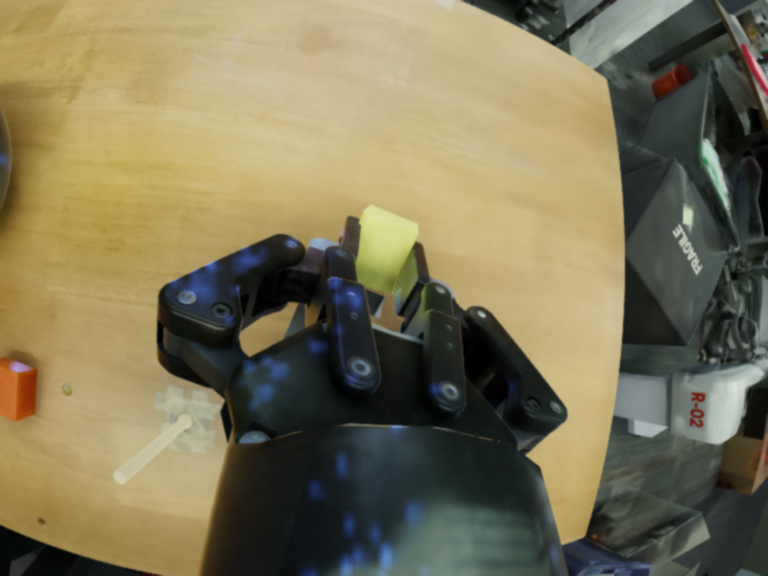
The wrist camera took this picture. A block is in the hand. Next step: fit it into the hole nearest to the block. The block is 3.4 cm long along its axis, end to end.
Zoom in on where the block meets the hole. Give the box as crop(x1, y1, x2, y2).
crop(280, 190, 430, 340)
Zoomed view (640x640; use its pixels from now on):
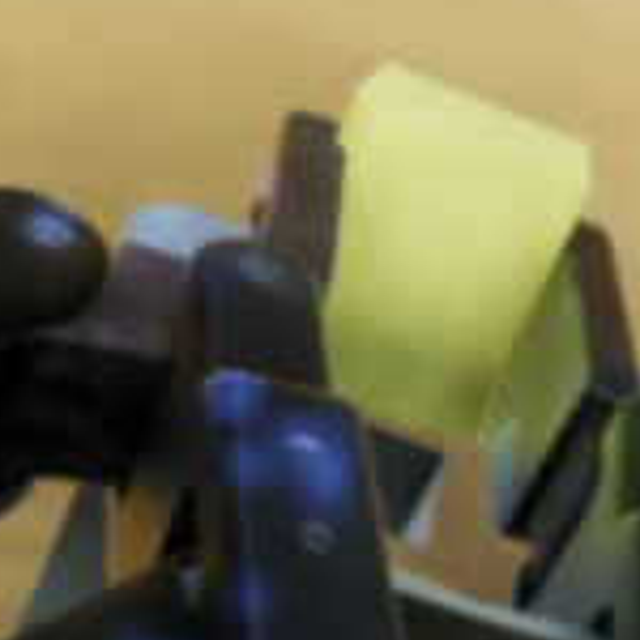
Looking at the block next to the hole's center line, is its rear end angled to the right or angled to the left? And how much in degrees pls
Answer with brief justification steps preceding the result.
Leading end at [372, 374]
30 mm back along its center line: [469, 147]
If it were straight, that would be at [484, 155]
The difference has a component of 17.4 px to the left
At about 8.67 px/mm, that's 17.4 / 8.67 = 2.0 mm
Its rear end leans asin(2.0 / 30) = 4° that way, so its leading end points to the right
Answer: 4° left
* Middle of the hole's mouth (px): [328, 452]
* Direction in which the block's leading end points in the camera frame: [-0.39, 0.87, 0.32]
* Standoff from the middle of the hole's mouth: 11.0 mm
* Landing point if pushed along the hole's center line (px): [333, 449]
